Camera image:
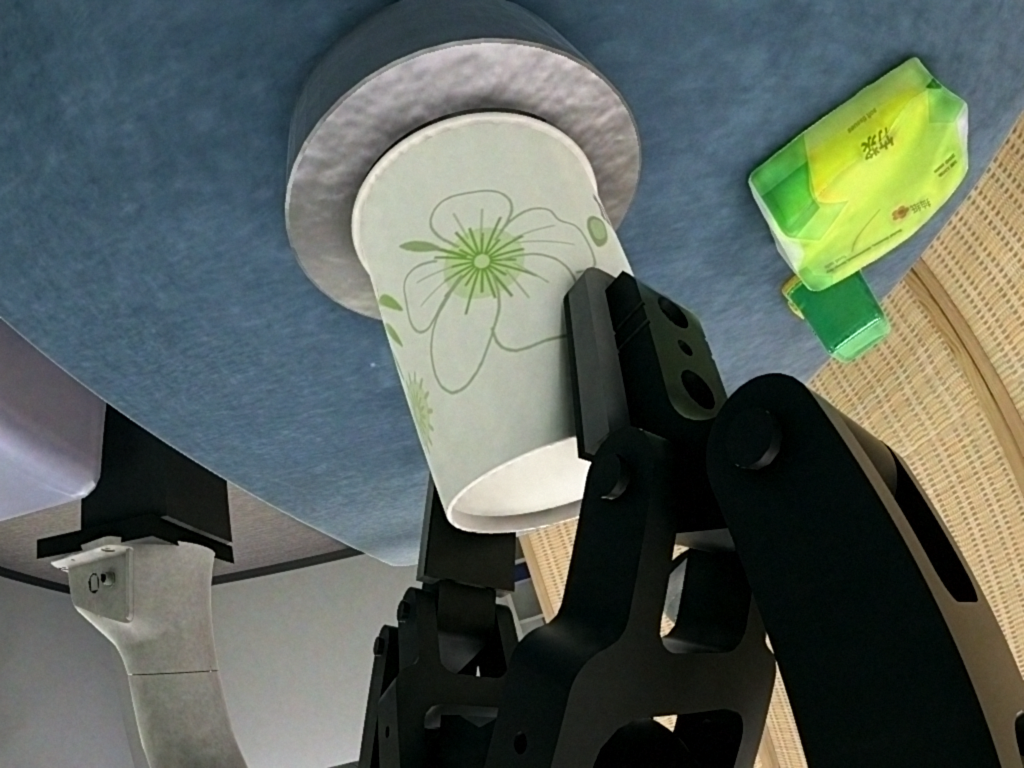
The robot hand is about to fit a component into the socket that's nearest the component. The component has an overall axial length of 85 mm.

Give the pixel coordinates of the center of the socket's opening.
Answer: [474, 212]

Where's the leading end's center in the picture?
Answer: [476, 223]

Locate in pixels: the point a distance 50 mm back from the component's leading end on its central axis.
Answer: [523, 353]

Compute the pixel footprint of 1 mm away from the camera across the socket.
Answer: 2.2

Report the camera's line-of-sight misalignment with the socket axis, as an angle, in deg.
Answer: 43°

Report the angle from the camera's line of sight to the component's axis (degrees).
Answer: 40°

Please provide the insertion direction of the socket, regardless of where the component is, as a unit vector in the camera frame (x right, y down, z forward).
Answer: [-0.29, -0.85, 0.45]

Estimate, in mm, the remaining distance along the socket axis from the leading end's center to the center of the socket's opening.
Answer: 9.4 mm

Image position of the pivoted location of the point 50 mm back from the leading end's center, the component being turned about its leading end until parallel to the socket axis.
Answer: [528, 359]

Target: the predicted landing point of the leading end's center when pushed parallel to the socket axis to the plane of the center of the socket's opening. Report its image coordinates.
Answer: [469, 204]

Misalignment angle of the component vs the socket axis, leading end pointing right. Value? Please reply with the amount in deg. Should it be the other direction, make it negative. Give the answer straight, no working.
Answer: +1

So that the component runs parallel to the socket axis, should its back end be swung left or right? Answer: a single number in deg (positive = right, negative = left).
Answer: +1

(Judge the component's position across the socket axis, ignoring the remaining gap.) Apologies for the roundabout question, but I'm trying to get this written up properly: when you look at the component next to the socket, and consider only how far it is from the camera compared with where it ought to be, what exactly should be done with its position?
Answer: Move it farther from the camera

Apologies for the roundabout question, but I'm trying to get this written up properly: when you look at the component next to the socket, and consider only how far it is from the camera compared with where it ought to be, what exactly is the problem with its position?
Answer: It's too close to the camera

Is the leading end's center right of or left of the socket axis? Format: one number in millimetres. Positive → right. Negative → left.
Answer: -0.5

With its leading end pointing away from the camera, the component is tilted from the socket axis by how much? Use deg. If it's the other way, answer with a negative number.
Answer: +4

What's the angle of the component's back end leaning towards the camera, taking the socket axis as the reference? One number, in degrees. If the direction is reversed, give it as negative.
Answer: +4

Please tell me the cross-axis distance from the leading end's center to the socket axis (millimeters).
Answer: 4.0 mm
